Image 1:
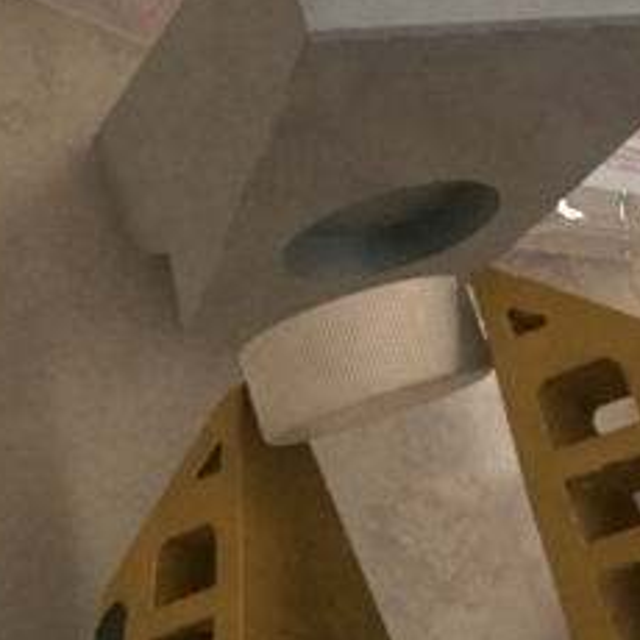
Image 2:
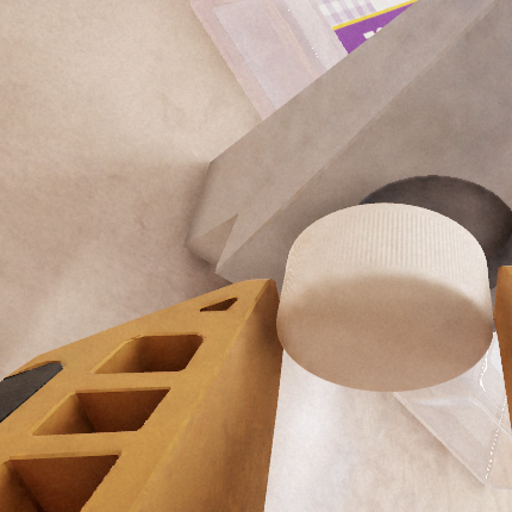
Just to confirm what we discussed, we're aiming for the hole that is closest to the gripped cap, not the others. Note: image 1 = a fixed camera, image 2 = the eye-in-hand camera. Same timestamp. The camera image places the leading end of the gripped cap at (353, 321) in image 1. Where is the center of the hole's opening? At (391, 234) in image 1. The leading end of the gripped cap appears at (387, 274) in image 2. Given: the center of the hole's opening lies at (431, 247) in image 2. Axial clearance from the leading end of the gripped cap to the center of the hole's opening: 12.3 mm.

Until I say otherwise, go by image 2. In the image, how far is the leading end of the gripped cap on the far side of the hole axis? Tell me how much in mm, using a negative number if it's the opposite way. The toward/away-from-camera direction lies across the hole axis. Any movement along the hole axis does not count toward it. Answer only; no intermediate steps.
-4.9
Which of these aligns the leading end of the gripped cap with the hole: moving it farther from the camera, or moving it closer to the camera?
farther
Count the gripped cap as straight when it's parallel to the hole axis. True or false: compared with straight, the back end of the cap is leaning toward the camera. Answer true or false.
false
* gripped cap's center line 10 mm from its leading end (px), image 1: (374, 385)
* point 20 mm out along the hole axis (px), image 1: (429, 355)
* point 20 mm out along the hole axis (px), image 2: (433, 327)
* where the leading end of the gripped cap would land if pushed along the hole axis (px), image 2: (389, 228)
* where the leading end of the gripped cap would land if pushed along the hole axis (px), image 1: (333, 247)
